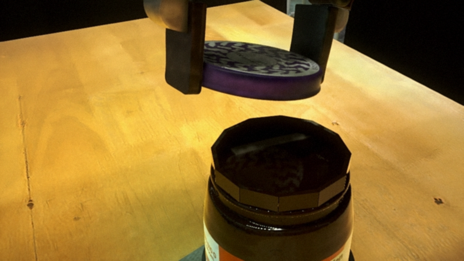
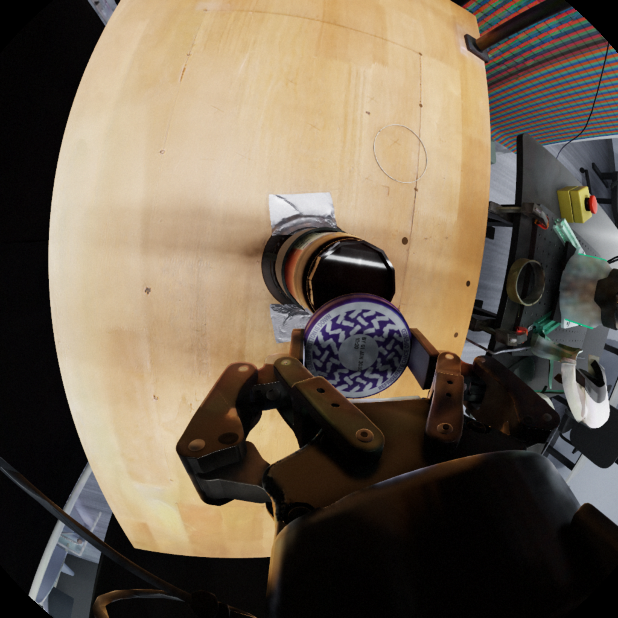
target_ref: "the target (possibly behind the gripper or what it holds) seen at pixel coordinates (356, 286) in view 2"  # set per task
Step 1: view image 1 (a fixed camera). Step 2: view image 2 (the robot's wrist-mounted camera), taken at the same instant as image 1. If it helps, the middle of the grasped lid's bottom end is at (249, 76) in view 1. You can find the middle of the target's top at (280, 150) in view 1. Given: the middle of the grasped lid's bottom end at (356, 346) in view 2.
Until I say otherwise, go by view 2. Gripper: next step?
Tilt the grasped lid's rear end 13 deg right and 3 deg up in the image, pivoting on its leading end. Move the grasped lid 6 mm right and 33 mm up in the image. Then guide it straight on.

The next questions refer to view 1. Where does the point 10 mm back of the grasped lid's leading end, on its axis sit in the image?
(252, 55)

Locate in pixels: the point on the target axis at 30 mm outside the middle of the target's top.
(282, 88)

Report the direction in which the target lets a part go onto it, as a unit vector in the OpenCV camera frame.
[0.03, 0.84, 0.54]

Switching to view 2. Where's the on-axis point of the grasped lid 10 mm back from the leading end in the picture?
(359, 354)

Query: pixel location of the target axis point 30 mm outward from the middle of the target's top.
(376, 295)

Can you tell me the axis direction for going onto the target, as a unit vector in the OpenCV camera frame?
[-0.22, -0.25, 0.94]

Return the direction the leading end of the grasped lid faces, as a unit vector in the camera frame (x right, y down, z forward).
[0.01, -0.31, 0.95]

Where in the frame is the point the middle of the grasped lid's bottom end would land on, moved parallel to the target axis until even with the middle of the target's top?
(345, 335)

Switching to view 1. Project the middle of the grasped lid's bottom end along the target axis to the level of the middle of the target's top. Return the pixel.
(249, 114)

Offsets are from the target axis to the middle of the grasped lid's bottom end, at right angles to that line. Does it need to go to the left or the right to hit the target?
right

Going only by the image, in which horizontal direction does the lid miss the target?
Leftward
